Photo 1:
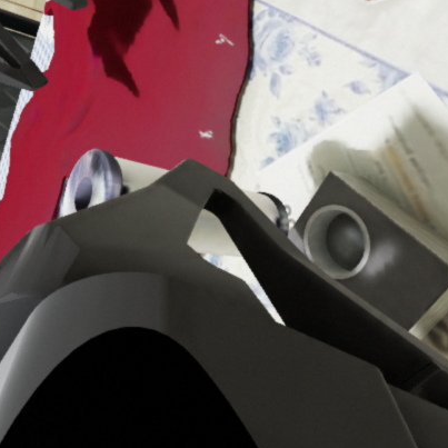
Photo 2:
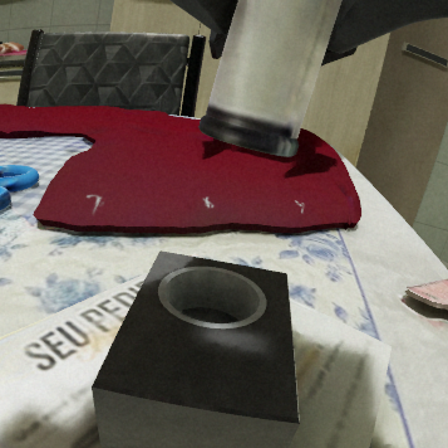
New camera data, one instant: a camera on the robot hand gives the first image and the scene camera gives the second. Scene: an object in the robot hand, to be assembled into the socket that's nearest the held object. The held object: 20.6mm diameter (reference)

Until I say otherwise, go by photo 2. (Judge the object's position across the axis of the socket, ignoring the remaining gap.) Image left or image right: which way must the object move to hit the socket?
Image left

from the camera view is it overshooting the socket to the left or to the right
to the right

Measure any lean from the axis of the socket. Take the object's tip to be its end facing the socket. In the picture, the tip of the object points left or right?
left

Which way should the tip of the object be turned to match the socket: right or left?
Right

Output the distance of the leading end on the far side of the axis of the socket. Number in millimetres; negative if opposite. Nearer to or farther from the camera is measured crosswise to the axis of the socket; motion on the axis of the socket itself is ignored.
5

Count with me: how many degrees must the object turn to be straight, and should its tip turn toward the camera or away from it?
2.5 degrees, away from the camera.

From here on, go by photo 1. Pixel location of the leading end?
(261, 226)

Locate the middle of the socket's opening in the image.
(334, 241)

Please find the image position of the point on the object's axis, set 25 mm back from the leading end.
(201, 215)

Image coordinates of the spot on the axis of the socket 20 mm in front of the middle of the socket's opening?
(299, 241)

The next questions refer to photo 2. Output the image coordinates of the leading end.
(247, 141)

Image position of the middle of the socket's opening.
(212, 293)

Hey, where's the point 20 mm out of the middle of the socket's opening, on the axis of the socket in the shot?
(226, 213)

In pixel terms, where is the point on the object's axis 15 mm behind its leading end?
(267, 72)

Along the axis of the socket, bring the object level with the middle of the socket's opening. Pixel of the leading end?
(221, 283)

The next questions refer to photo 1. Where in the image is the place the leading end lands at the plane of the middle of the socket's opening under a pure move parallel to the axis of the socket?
(326, 228)
